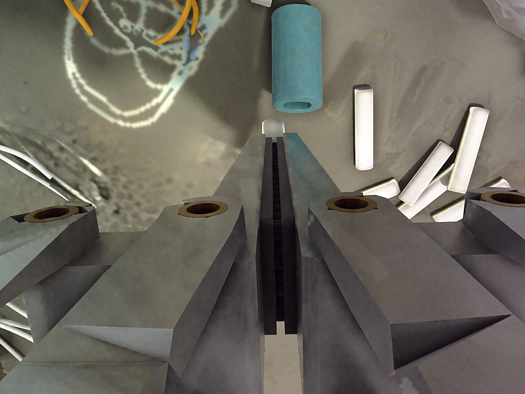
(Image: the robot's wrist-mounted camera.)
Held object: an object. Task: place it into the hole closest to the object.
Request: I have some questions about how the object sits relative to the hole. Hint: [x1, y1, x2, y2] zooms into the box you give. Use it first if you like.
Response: [230, 40, 380, 190]
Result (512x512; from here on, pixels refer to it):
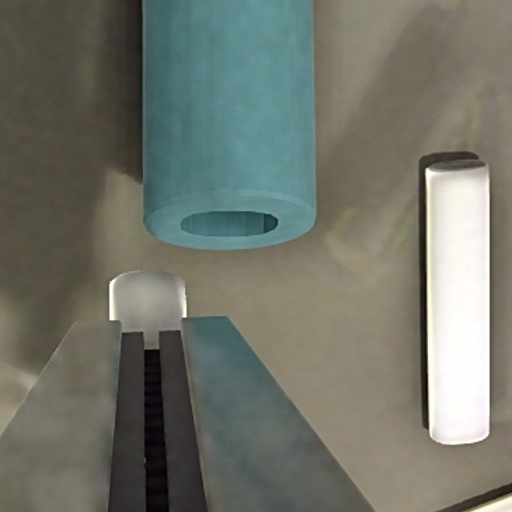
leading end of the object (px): (146,283)
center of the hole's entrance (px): (229,224)
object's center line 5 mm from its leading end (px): (148,325)
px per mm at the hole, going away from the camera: 3.0
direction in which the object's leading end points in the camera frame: [-0.03, -0.94, 0.35]
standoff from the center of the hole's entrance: 8 mm
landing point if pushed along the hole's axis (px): (146,211)
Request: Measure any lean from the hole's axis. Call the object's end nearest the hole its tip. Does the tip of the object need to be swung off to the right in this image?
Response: Yes.
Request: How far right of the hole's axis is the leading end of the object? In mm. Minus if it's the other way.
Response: -9
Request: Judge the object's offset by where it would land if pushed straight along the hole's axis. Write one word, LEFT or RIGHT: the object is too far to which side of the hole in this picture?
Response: LEFT
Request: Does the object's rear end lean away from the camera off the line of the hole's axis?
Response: no
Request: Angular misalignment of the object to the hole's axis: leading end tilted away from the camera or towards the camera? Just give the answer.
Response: away
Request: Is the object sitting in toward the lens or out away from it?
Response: in
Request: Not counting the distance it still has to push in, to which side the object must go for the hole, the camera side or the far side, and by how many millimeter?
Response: To the far side, 5 mm.
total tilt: 14 degrees
